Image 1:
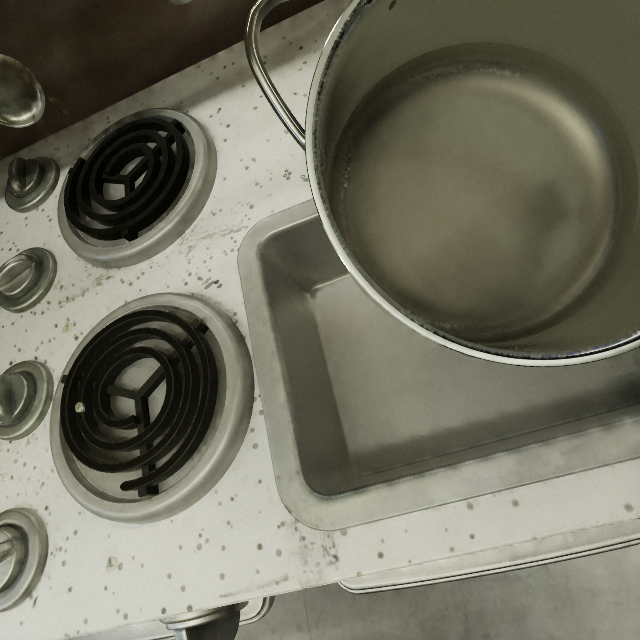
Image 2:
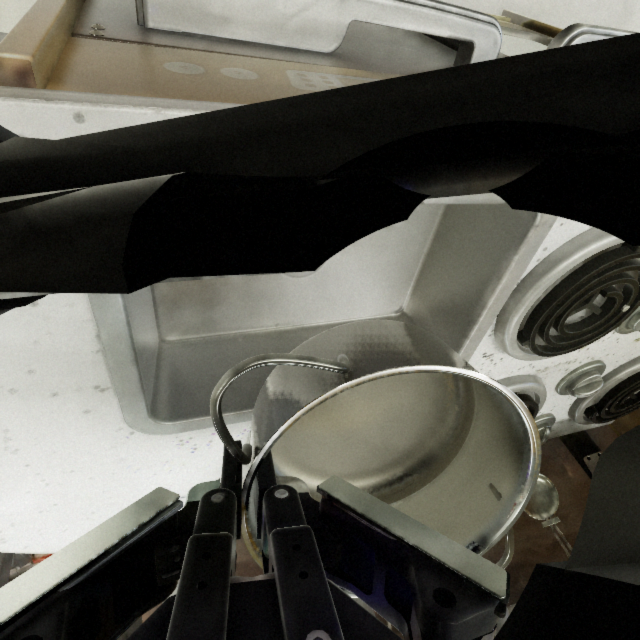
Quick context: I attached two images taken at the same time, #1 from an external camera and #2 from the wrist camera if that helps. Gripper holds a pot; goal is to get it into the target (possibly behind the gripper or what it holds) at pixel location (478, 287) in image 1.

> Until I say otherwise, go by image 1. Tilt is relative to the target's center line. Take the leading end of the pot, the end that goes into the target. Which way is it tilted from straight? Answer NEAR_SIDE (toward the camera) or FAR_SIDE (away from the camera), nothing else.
FAR_SIDE
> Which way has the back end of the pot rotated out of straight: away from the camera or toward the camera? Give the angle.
Toward the camera, 15°
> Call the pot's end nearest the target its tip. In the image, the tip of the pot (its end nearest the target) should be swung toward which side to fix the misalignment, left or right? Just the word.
right
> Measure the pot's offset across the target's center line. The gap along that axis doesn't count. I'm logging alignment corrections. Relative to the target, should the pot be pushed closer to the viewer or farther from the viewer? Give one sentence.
It should be pushed closer to the viewer.
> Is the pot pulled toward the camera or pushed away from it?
pushed
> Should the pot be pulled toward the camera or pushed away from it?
pulled
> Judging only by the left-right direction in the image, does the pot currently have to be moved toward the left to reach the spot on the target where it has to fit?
No
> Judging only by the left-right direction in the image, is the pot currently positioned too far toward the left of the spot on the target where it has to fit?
Yes
